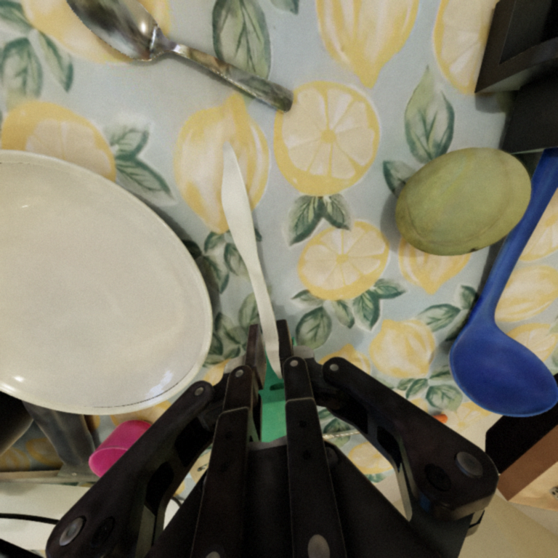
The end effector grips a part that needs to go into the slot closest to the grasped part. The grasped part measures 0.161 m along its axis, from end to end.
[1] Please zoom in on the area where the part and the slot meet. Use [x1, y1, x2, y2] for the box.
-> [230, 320, 330, 420]
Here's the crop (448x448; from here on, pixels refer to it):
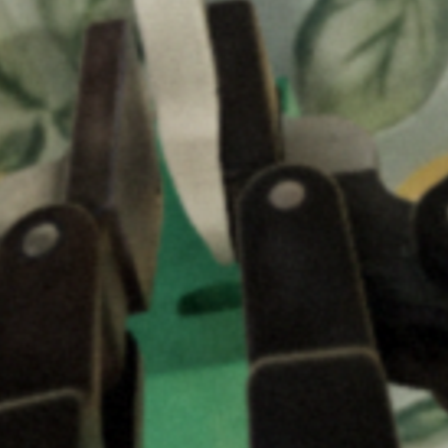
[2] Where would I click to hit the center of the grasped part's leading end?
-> x=228, y=259
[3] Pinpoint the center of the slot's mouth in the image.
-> x=218, y=297
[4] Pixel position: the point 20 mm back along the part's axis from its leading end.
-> x=205, y=167
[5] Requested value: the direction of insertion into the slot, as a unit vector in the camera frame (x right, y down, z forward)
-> [0.30, 0.89, 0.34]
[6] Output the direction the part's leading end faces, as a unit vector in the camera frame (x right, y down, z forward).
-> [0.19, 0.93, 0.32]
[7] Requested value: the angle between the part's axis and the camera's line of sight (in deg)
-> 46
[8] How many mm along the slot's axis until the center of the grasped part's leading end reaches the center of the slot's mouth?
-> 1.7 mm
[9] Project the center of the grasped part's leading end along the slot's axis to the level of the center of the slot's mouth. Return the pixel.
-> x=230, y=266
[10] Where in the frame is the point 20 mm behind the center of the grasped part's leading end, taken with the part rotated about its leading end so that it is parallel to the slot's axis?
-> x=192, y=172
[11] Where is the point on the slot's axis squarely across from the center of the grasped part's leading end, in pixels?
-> x=215, y=290
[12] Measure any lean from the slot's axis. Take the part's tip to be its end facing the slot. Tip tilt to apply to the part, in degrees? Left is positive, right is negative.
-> -7°
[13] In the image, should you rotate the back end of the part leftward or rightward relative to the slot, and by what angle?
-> Leftward, 7°
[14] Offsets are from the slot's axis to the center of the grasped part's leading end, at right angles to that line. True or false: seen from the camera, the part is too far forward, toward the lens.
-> False
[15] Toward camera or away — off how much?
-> 4.9 mm away from the camera.
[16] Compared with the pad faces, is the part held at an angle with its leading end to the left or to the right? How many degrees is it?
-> 1 deg right
